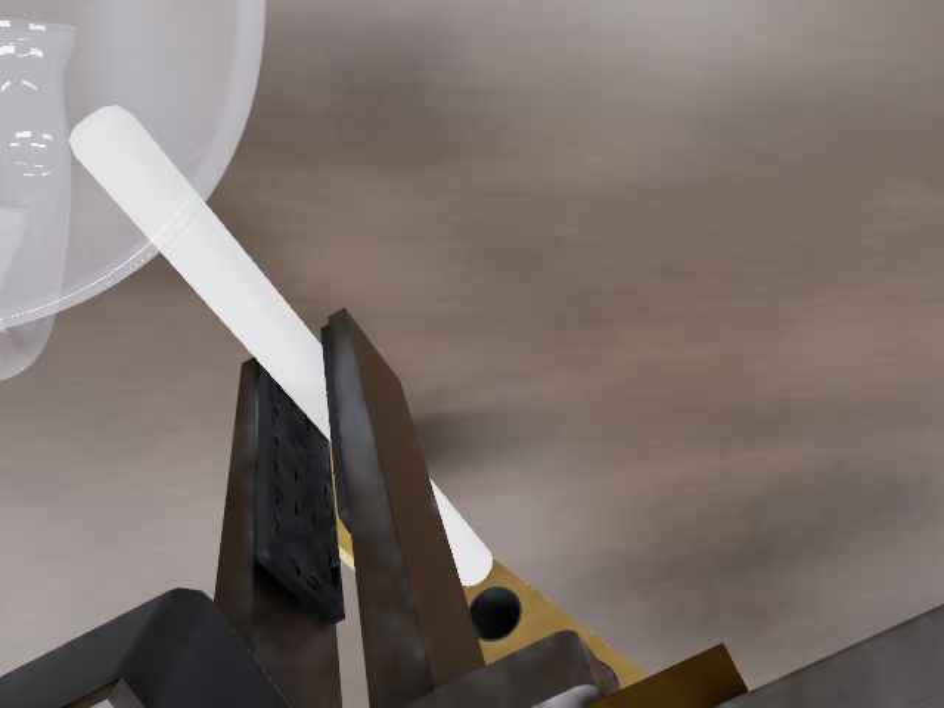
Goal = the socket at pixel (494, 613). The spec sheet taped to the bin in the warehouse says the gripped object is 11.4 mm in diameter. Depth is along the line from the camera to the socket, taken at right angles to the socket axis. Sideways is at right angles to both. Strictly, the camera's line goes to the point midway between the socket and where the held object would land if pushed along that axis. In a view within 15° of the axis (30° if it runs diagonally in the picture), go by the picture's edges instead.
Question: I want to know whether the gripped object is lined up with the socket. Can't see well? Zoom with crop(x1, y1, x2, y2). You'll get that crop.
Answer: crop(370, 440, 590, 660)
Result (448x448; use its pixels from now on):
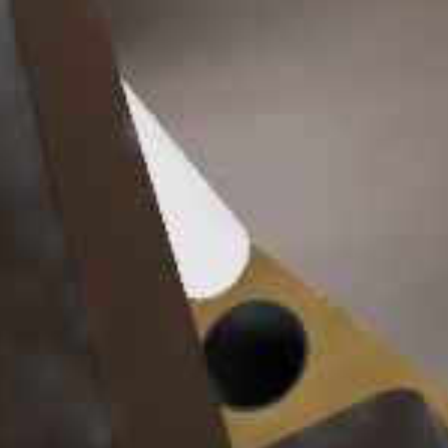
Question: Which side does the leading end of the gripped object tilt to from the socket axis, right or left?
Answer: right
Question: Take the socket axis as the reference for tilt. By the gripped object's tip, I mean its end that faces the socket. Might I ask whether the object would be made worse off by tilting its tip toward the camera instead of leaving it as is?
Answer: Yes
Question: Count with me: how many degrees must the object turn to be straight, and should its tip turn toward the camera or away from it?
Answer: 6.6 degrees, away from the camera.
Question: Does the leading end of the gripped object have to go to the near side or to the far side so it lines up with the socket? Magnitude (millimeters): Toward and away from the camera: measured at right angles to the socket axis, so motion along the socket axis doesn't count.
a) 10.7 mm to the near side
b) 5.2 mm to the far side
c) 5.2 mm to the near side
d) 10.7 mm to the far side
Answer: a
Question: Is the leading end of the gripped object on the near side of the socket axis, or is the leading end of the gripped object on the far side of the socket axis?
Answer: far side
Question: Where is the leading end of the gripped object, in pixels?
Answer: (210,260)
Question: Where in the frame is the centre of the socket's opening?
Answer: (252,354)
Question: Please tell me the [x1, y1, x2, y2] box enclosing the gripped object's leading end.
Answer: [170, 220, 251, 301]
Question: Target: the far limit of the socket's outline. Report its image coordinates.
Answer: (226,316)
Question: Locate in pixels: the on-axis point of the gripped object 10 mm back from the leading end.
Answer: (175,218)
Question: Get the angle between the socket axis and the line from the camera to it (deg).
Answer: 30.5°
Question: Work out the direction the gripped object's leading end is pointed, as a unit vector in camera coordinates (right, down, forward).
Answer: [0.43, 0.67, 0.60]
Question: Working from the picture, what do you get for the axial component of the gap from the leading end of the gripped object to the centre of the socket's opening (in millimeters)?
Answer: 5.9 mm
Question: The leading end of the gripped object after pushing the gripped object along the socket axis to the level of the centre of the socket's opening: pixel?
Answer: (225,281)
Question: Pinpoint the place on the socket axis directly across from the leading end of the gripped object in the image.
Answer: (237,333)
